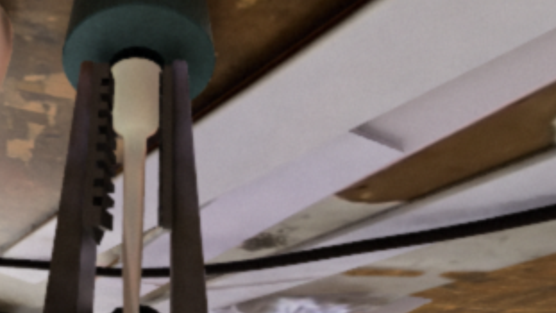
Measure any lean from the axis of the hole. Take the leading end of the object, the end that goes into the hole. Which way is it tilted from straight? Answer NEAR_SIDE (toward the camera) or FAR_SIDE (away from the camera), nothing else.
NEAR_SIDE
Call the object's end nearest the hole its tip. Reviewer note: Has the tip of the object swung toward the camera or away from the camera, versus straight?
The tip has swung 13.6° toward the camera.
